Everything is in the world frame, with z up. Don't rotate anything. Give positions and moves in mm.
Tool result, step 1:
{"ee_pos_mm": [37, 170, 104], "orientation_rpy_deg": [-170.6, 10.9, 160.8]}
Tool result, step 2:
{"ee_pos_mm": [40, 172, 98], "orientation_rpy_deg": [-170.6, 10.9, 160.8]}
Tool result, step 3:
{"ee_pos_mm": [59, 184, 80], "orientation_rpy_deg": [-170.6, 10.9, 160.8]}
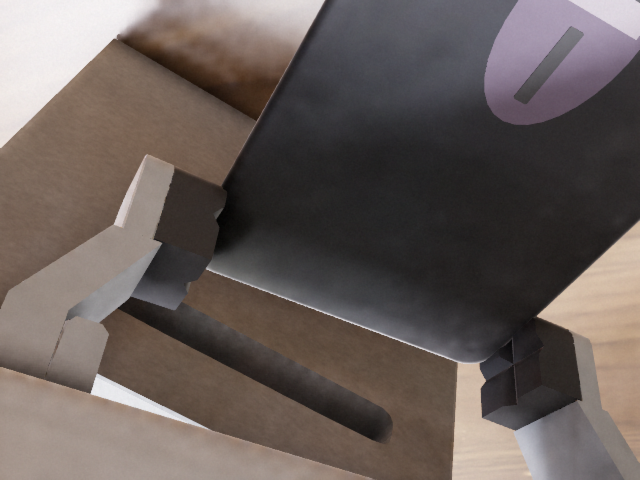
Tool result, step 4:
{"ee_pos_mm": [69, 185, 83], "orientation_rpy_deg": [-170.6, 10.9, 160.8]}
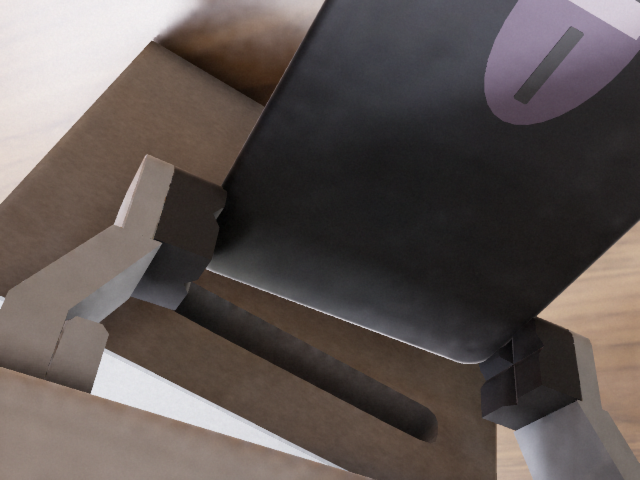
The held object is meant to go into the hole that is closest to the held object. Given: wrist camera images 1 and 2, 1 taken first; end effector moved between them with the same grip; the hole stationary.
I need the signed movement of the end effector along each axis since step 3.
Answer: [10, 1, 3]
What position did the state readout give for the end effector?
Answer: [69, 185, 83]
